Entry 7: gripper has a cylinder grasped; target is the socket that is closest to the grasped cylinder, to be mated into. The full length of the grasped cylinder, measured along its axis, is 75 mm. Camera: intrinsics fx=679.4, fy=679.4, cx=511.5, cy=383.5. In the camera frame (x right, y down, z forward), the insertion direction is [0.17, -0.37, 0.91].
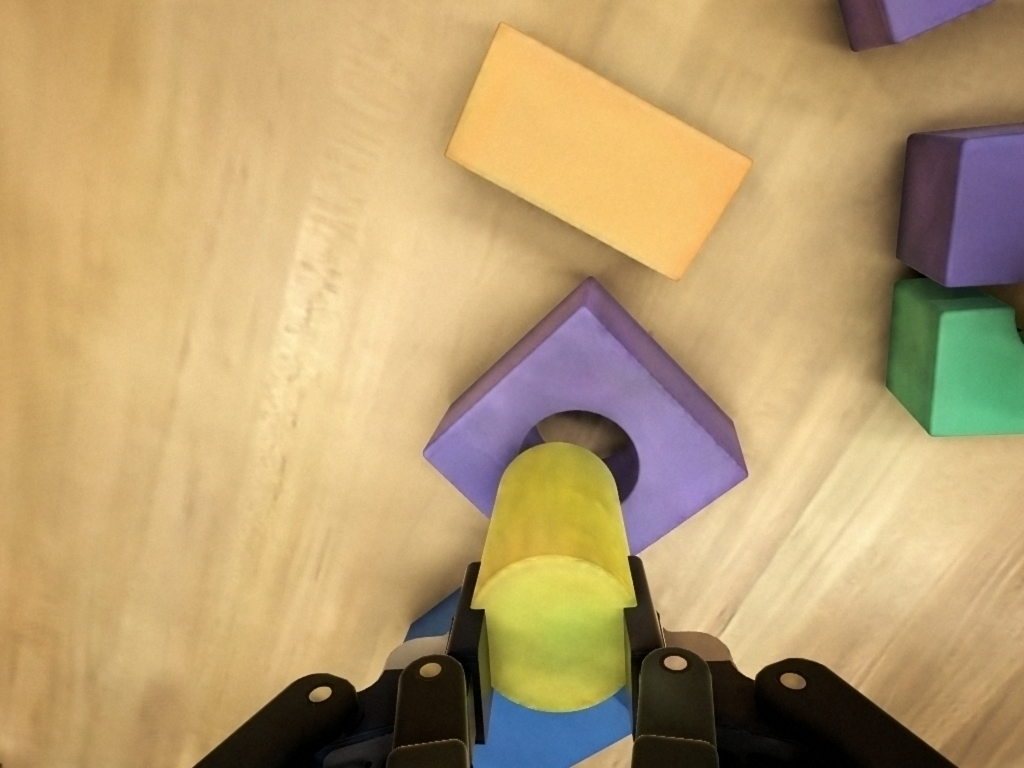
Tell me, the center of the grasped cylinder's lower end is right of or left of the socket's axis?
left
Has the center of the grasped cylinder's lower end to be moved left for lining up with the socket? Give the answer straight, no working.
no
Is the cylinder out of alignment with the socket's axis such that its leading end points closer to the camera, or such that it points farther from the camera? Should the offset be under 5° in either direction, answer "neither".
farther
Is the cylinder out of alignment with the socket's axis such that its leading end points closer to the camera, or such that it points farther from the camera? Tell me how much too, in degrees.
9° farther
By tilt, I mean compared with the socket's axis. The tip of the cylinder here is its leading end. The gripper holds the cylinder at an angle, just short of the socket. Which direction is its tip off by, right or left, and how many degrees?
Left, 4 degrees
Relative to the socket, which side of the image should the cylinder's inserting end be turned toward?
Right
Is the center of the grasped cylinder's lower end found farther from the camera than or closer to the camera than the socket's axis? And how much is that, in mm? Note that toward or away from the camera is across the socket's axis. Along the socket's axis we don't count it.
9.2 mm farther
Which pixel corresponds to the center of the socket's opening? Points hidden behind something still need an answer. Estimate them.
(577, 465)
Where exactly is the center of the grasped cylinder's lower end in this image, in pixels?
(557, 498)
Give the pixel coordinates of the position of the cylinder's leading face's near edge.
(567, 441)
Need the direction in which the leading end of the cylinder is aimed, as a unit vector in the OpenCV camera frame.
[0.07, -0.24, 0.97]
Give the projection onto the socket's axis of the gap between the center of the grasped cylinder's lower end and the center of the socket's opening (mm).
7.1
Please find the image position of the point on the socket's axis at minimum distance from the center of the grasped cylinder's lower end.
(576, 476)
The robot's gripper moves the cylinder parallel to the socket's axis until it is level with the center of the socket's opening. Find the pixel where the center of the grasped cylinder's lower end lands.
(559, 486)
